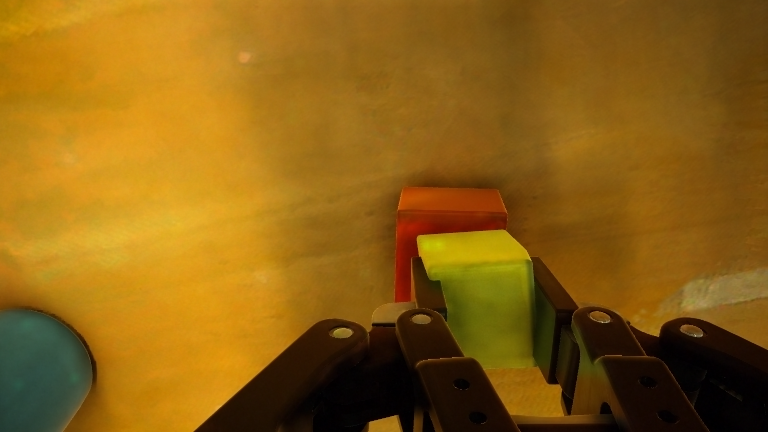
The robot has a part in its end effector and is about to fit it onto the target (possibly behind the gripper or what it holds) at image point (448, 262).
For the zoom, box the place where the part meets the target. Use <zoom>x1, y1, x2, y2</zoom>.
<zoom>340, 152, 620, 432</zoom>
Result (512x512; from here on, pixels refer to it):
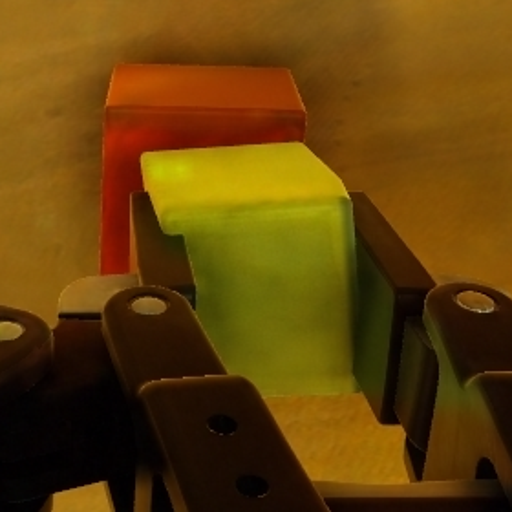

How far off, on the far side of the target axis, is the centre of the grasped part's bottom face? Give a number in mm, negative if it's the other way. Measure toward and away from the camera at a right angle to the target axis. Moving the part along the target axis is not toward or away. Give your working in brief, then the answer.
Leading end at (230, 228), target at (199, 202)
Gap along the axis ≈ 3.3 mm
Pushed straight on, it lands at (228, 220)
Its miss has a component of 21.3 px to the far side
Scale that way ≈ 4.87 px/mm
Offset = 21.3 / 4.87 = 4.4 mm
=> 4.4

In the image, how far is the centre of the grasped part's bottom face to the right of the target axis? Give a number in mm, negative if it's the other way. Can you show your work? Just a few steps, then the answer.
Leading end at (230, 228), target at (199, 202)
Gap along the axis ≈ 3.3 mm
Pushed straight on, it lands at (228, 220)
Its miss has a component of 27.0 px right
Scale that way ≈ 5.39 px/mm
Offset = 27.0 / 5.39 = 5.0 mm
=> 5.0

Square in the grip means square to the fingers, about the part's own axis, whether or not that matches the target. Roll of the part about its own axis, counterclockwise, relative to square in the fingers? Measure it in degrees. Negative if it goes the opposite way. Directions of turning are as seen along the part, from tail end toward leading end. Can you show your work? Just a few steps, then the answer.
Across its leading end, its midline runs from (151, 236) to (311, 219)
Square in the fingers, that would run from (150, 224) to (310, 231)
So it's rolled about 9° counterclockwise
=> 9

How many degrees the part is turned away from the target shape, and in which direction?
9° counterclockwise

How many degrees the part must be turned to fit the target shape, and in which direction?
9° clockwise

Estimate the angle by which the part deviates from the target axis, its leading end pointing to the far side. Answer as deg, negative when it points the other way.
1
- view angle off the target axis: 25°
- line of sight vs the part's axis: 25°
